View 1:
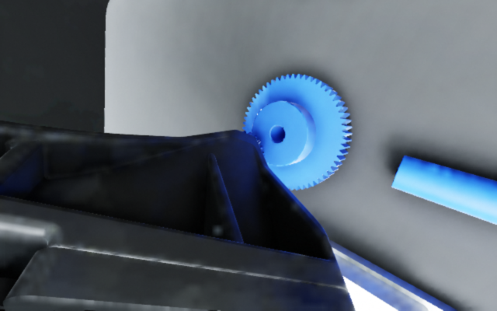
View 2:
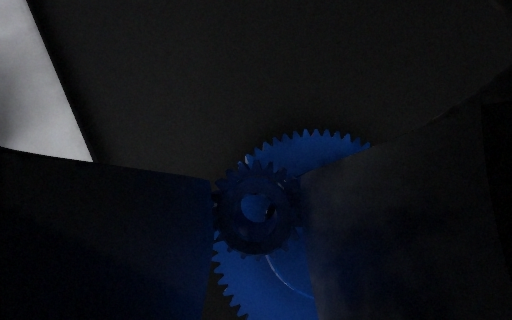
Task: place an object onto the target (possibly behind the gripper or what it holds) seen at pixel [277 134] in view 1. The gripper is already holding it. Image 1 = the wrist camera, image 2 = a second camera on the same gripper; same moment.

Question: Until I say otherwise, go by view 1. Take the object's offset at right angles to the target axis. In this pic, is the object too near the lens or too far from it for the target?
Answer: Too far
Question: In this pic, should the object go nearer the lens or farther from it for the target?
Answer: Nearer
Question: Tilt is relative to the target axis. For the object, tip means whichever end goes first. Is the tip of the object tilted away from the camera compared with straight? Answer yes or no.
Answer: yes
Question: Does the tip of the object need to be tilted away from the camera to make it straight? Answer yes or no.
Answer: no
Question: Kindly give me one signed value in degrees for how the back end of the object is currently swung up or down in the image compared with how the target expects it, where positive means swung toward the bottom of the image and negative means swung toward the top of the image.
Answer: +13.5°
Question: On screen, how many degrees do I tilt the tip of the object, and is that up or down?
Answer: 13.5°, down
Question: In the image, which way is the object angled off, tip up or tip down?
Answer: Tip up
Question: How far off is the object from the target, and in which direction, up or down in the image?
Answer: 7.3 mm down
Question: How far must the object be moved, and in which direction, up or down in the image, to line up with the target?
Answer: 7.3 mm up
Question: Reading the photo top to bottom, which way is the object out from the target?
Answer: Toward the bottom
